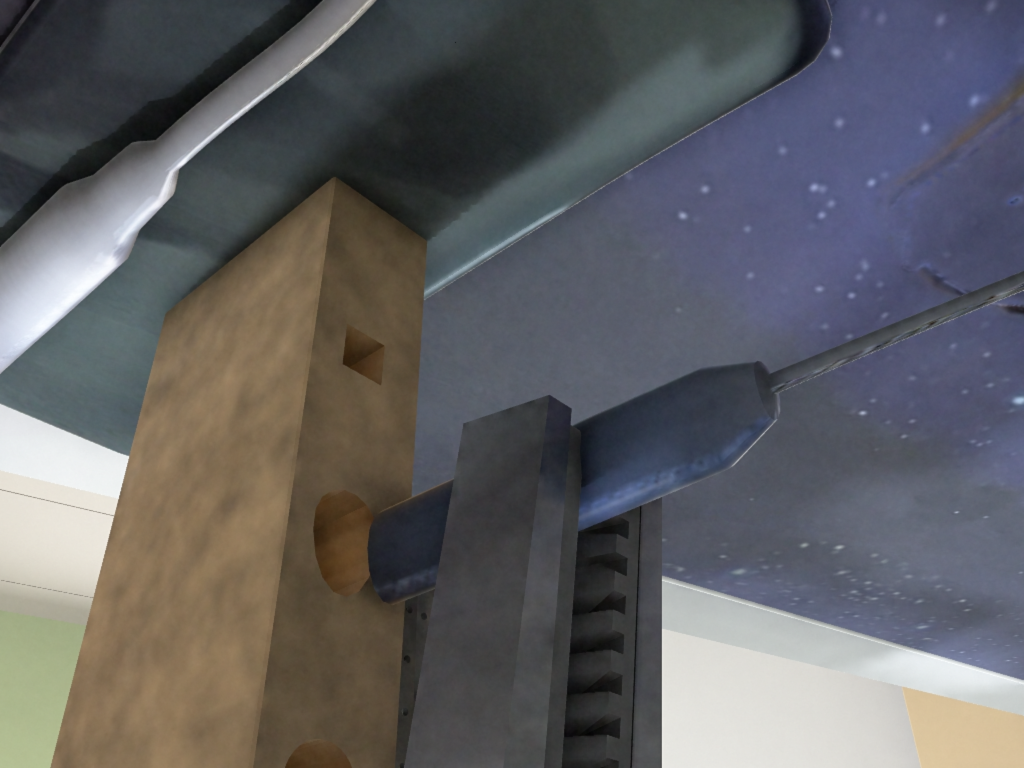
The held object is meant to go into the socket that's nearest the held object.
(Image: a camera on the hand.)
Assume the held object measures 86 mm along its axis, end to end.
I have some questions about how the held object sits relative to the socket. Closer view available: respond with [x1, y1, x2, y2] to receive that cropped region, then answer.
[250, 308, 710, 768]
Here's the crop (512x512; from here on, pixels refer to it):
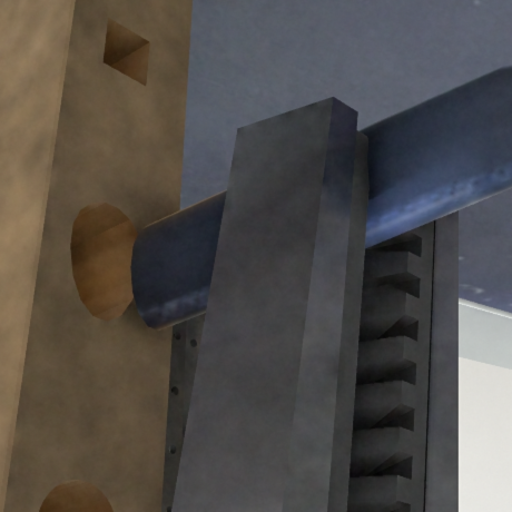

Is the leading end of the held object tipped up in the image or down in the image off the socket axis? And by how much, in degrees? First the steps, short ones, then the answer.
Leading end at (153, 278)
30 mm back along its center line: (358, 193)
If it were straight, that would be at (359, 189)
The difference has a component of 2.2 px down in the image
At about 10.32 px/mm, that's 2.2 / 10.32 = 0.2 mm
Its tail end leans asin(0.2 / 30) = 0° that way
=> 0°

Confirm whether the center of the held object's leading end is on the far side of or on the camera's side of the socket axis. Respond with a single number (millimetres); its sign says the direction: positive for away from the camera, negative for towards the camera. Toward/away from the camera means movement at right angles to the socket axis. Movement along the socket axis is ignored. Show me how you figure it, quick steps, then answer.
Leading end at (153, 278), socket at (105, 260)
Gap along the axis ≈ 1.1 mm
Pushed straight in, it lands at (146, 281)
Its miss has a component of 29.7 px away from the camera
Scale that way ≈ 6.48 px/mm
Offset = 29.7 / 6.48 = 4.6 mm
=> 4.6

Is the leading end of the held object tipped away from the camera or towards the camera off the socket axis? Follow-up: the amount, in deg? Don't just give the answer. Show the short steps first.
Leading end at (153, 278)
30 mm back along its center line: (358, 193)
If it were straight, that would be at (359, 189)
The difference has a component of 2.5 px towards the camera
At about 5.53 px/mm, that's 2.5 / 5.53 = 0.5 mm
Its tail end leans asin(0.5 / 30) = 1° that way, so its leading end points away from the camera
=> away, 1°
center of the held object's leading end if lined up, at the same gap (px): (112, 257)
